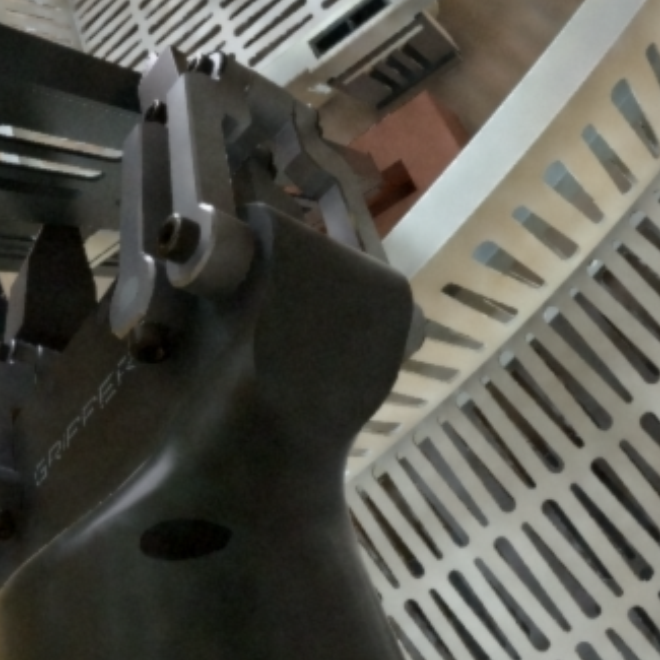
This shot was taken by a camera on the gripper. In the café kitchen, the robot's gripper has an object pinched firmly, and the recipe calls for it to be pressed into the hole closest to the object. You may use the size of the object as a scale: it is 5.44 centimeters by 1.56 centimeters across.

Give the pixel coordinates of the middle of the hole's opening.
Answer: (359, 206)
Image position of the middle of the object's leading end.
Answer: (344, 203)
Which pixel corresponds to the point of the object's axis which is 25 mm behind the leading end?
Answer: (318, 198)
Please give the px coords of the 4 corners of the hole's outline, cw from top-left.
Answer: (305, 221), (400, 158), (417, 189), (319, 252)
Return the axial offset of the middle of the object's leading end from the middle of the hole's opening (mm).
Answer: 4.1
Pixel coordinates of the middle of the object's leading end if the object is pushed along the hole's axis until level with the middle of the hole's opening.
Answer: (348, 204)
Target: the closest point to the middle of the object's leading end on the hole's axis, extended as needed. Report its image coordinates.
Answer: (355, 205)
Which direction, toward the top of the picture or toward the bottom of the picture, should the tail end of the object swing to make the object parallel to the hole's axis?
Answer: up
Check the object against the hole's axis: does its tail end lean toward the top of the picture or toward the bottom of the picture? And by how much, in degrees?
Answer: 2° down
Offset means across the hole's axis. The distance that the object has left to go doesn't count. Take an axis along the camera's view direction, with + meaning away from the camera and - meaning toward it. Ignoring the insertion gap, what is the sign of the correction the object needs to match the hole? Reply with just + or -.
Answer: -
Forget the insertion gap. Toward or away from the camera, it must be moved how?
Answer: Toward the camera
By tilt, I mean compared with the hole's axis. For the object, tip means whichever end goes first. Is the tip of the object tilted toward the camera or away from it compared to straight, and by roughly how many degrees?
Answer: Away from the camera, 2°
